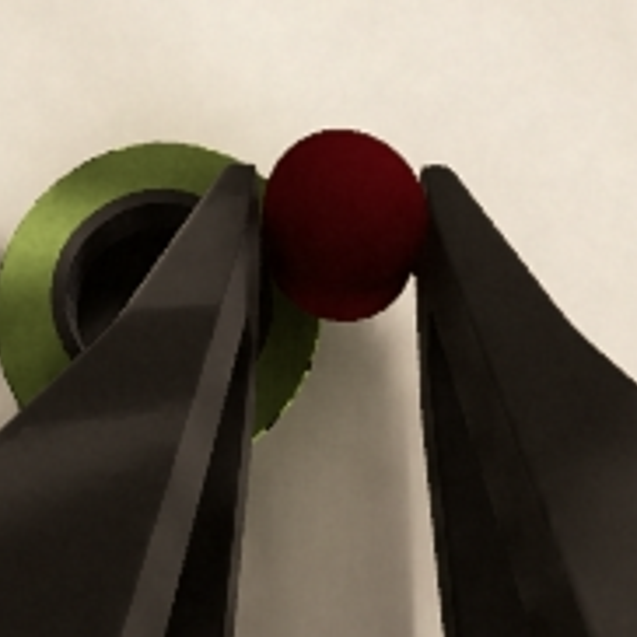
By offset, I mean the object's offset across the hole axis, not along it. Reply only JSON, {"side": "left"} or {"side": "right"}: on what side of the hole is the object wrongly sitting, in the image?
{"side": "right"}

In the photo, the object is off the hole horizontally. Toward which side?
The right side

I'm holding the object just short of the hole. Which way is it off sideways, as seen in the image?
Right.

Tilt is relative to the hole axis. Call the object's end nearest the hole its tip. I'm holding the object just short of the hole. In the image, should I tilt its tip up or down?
Down

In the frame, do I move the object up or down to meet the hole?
down

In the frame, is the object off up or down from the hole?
up

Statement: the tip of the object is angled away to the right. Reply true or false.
true

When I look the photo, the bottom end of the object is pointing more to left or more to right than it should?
right
